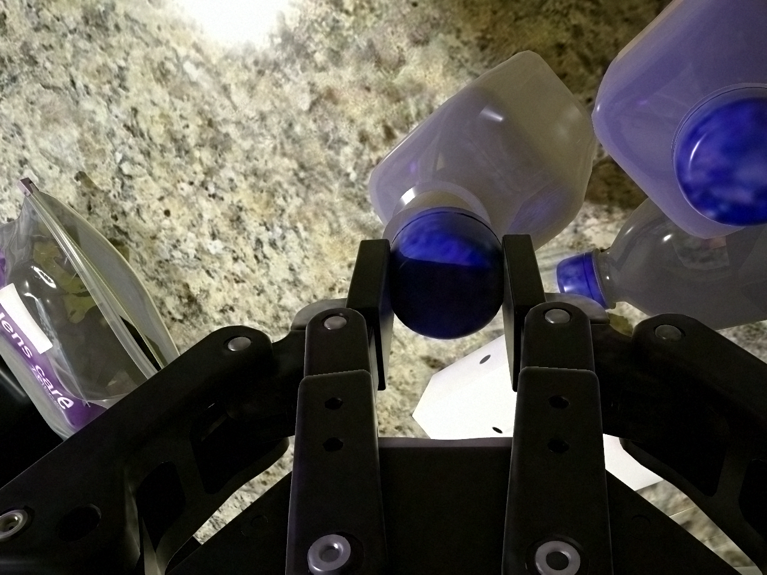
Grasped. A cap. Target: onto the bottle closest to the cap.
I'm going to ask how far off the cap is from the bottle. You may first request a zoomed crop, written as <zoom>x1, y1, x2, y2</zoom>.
<zoom>310, 70, 580, 340</zoom>
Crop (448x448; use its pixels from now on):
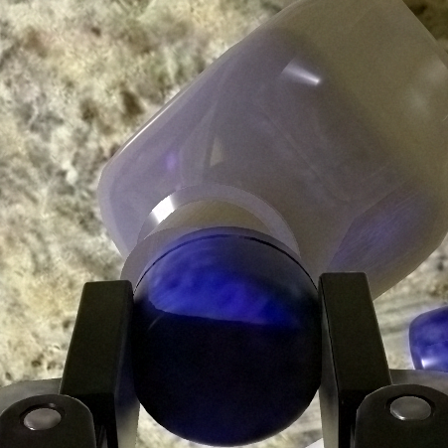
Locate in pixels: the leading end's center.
(225, 312)
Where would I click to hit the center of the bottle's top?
(189, 298)
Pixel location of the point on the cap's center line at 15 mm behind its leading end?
(224, 359)
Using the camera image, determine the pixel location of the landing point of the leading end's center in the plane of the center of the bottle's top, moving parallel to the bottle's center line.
(236, 295)
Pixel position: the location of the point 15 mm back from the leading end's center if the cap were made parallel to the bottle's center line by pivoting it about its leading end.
(200, 349)
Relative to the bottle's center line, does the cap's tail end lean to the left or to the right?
Right
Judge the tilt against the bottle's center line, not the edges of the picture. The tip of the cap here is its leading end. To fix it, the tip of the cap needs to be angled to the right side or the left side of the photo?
It needs to be angled to the right side.
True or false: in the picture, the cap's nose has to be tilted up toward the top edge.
False
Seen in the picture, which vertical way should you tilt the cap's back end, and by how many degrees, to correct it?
Up, 4.8°
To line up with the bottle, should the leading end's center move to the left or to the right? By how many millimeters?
Left, 8.2 mm
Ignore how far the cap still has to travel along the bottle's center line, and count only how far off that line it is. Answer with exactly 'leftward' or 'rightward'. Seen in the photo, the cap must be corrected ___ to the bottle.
leftward
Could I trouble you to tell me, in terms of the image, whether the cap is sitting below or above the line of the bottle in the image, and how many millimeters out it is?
Above, 1.8 mm
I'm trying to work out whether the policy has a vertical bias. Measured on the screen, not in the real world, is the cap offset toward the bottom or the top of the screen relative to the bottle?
Top
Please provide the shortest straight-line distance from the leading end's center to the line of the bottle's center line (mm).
8.4 mm
